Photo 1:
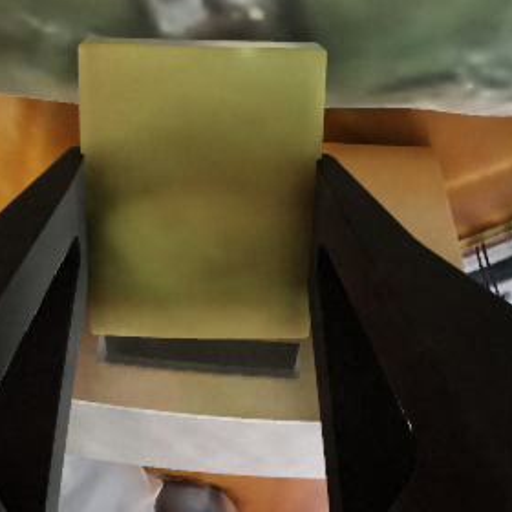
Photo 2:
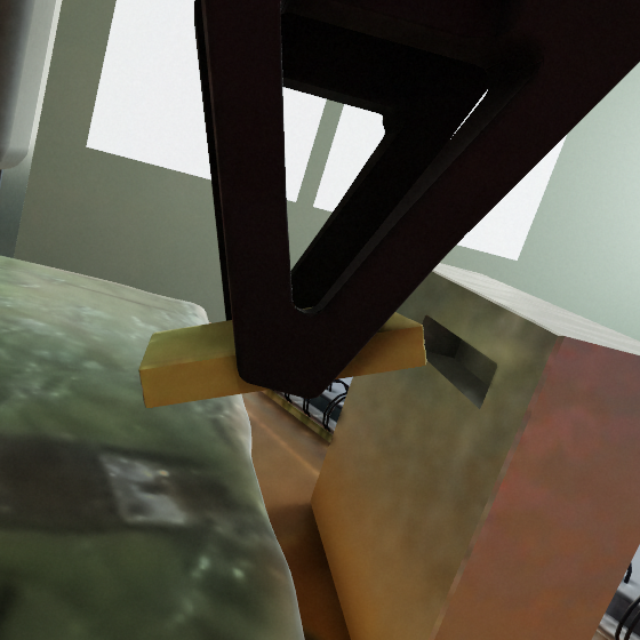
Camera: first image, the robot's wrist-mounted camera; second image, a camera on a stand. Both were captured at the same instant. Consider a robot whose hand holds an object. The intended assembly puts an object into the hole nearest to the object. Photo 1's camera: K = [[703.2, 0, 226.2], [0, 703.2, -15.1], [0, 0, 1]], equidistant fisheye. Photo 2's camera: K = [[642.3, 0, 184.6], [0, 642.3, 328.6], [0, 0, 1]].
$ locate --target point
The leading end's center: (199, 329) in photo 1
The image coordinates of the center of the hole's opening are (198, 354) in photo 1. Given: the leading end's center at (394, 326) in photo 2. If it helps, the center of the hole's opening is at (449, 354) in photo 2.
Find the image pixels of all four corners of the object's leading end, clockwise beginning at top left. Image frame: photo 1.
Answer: (95, 315), (303, 317), (309, 339), (89, 336)
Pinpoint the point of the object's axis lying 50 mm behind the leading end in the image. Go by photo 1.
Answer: (203, 48)
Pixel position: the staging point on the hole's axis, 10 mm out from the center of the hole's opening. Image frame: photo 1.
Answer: (199, 325)
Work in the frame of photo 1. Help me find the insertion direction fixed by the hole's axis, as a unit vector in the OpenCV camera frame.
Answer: [-0.04, 0.89, 0.45]
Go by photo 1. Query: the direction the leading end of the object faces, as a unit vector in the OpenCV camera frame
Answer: [-0.02, 1.00, 0.06]
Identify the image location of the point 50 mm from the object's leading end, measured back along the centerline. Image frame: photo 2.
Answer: (152, 363)
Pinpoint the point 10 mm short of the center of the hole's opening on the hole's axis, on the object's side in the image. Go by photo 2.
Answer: (402, 342)
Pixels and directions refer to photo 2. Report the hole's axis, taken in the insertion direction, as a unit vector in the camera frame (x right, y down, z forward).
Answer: [0.97, 0.25, 0.03]
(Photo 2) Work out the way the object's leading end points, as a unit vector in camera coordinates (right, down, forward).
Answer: [0.99, -0.15, -0.03]
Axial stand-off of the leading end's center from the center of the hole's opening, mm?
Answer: 12.6 mm
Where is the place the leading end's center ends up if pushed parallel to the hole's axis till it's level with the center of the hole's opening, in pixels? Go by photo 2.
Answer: (453, 341)
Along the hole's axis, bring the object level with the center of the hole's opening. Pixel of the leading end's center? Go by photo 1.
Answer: (198, 366)
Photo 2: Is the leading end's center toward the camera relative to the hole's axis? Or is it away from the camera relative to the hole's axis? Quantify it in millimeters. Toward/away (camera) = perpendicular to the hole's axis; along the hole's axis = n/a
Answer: Toward, 0.2 mm
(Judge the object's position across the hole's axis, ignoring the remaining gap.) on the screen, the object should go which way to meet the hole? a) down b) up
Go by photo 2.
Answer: a
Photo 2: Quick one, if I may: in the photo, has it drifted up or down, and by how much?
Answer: Up, 2.8 mm
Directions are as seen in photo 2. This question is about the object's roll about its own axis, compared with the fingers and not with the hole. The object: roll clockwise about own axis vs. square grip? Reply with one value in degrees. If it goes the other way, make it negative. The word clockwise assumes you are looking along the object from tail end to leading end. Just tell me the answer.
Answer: -0.1
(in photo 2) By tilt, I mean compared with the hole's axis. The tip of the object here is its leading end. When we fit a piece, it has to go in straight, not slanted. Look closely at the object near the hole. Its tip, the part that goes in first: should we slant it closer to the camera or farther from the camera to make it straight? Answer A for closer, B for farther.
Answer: B
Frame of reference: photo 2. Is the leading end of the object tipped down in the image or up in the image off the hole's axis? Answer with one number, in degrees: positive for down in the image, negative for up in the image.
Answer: -23.4
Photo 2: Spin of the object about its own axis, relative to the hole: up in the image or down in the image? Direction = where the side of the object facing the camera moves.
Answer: Up
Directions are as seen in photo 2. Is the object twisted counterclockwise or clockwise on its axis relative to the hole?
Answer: Counterclockwise
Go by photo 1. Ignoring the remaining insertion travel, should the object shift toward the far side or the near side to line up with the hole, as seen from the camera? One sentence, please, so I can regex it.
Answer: It should shift toward the far side.
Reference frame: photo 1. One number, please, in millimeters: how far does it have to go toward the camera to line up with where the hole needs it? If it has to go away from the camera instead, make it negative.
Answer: -2.8 mm
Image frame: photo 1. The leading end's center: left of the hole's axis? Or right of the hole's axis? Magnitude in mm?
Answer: Right, 0.1 mm
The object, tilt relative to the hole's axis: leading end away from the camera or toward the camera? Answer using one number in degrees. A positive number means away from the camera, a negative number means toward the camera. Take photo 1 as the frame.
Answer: -23.4
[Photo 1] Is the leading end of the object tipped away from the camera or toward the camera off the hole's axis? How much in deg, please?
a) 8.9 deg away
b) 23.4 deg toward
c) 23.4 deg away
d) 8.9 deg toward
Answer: b
